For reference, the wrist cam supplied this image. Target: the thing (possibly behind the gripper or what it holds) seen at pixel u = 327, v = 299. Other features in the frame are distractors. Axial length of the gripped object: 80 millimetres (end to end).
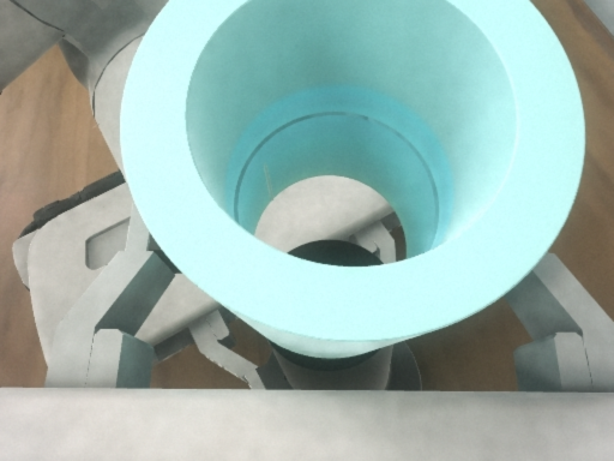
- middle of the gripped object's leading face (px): (329, 247)
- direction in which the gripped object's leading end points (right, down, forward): [0.01, 0.28, 0.96]
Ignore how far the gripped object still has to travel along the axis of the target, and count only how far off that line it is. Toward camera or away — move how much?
9.5 mm toward the camera.
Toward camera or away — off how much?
9.5 mm away from the camera.
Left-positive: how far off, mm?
-2.5 mm
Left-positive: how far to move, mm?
2.5 mm
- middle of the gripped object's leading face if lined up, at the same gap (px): (324, 276)
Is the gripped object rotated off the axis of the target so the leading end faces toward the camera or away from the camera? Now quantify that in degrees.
away, 16.1°
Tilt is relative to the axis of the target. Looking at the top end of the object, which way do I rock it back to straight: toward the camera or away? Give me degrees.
Away from the camera, 16.1°
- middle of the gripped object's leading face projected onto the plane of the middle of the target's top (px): (332, 271)
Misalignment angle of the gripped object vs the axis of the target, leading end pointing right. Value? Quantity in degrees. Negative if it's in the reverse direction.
-3.3
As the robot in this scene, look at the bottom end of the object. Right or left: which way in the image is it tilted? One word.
left
